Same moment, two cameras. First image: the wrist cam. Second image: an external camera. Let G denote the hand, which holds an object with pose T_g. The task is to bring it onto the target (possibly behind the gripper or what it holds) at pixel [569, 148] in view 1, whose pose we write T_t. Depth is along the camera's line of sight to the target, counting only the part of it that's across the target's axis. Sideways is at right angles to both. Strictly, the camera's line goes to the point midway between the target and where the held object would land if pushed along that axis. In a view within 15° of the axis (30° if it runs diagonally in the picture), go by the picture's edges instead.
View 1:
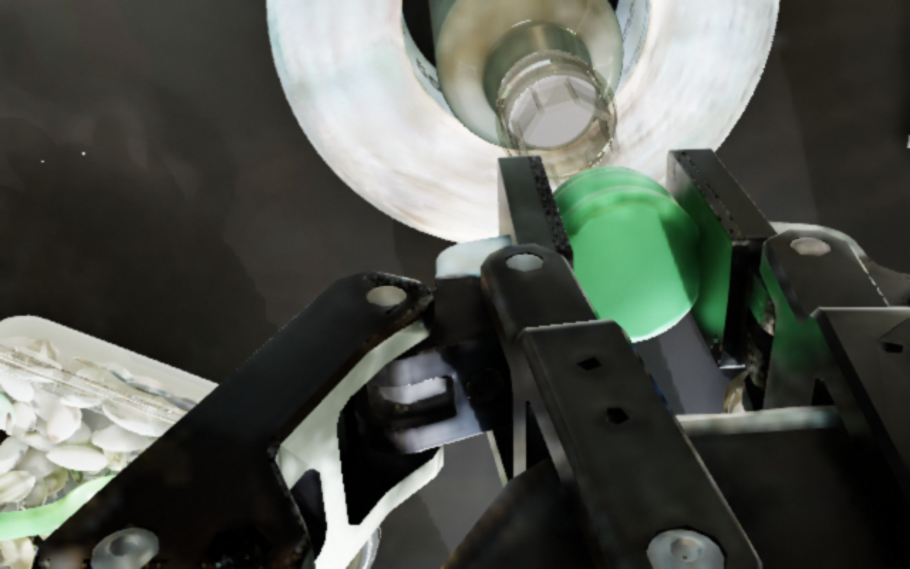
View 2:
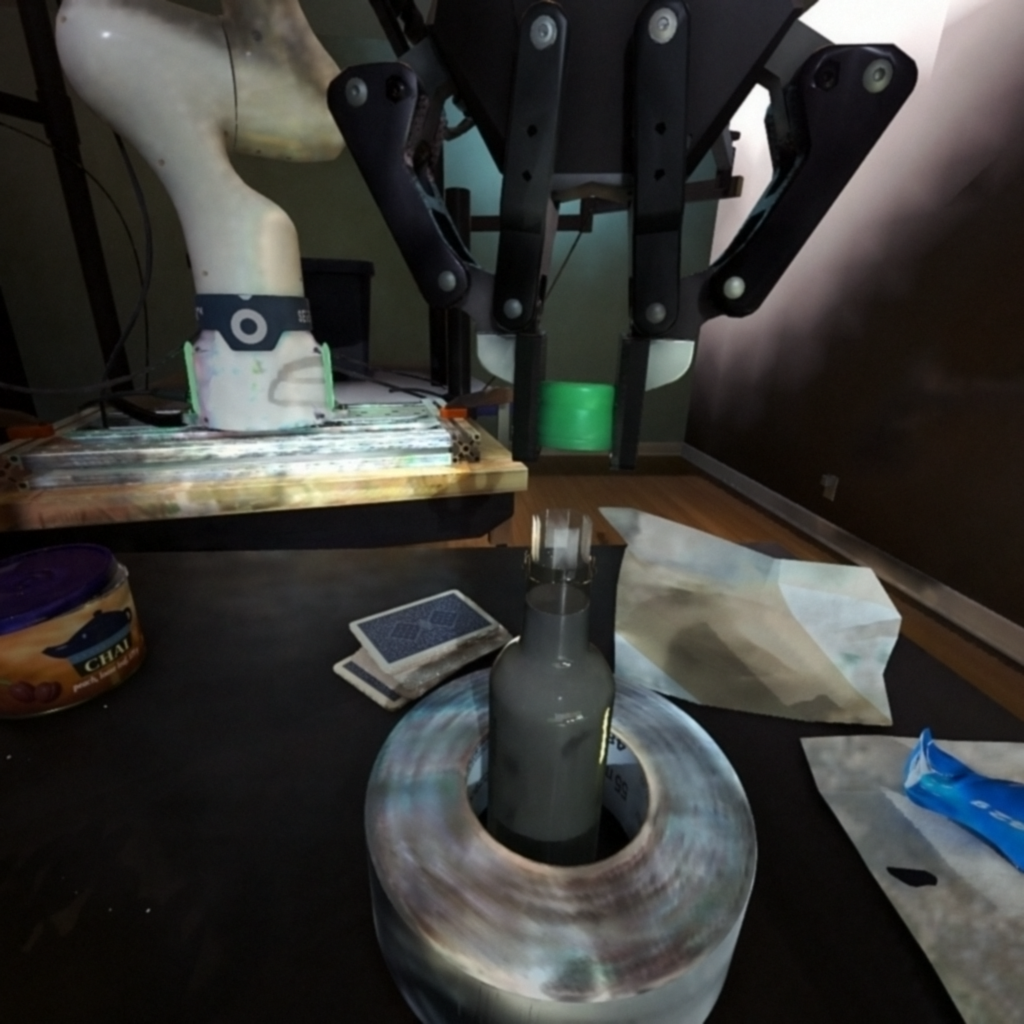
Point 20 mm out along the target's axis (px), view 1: (586, 187)
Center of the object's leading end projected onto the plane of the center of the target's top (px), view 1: (580, 178)
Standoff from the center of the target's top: 27 mm
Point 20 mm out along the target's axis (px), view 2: (566, 461)
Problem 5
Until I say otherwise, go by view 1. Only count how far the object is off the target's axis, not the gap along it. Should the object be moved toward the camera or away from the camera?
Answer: toward the camera
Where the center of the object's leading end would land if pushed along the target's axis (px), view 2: (568, 526)
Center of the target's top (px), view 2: (562, 518)
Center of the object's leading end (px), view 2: (573, 445)
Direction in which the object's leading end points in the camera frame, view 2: [-0.05, 0.97, 0.25]
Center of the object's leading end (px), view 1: (606, 235)
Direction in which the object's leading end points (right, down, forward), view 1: [-0.05, -0.36, 0.93]
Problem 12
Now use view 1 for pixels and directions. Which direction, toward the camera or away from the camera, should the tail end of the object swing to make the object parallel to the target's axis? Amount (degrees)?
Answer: 6° away
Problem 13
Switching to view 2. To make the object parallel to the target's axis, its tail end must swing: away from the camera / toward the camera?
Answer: Toward
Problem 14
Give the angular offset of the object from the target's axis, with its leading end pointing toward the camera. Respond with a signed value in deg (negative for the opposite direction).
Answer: +6
